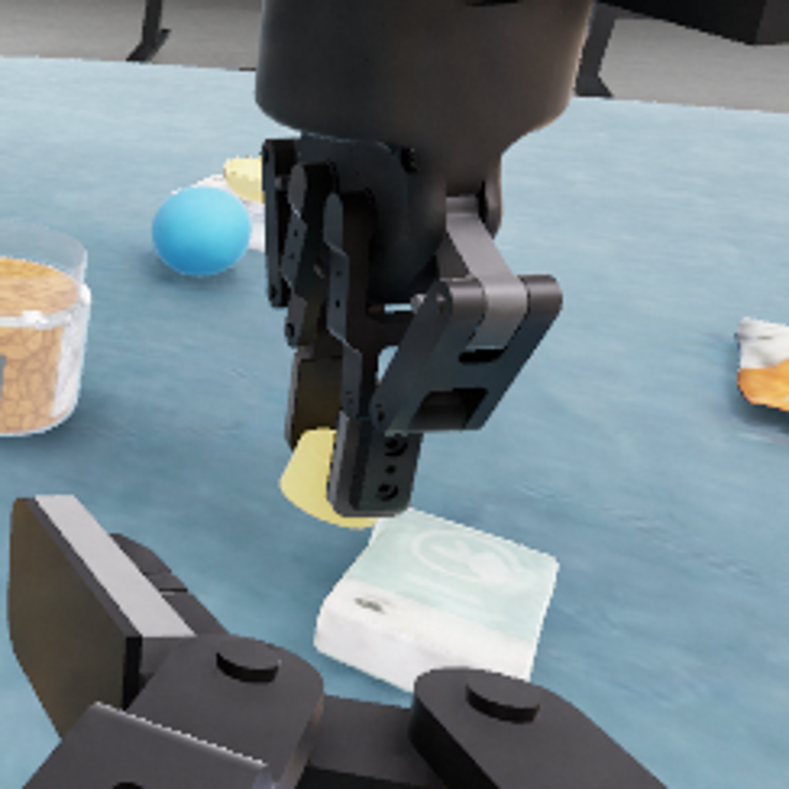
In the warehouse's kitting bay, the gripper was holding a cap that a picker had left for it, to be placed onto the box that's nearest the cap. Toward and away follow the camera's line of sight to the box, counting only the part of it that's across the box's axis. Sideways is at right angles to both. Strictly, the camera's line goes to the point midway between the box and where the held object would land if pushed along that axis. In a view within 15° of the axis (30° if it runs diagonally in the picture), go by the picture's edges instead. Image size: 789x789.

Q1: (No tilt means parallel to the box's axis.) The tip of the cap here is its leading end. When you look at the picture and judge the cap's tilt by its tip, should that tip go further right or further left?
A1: The tip should go further right.
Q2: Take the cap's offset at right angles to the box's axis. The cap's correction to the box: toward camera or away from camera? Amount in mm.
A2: Toward camera, 11.9 mm.
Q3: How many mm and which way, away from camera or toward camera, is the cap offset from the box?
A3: 11.9 mm away from the camera.
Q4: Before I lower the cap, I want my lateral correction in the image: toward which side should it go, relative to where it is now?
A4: The right.
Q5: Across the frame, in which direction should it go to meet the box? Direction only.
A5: right
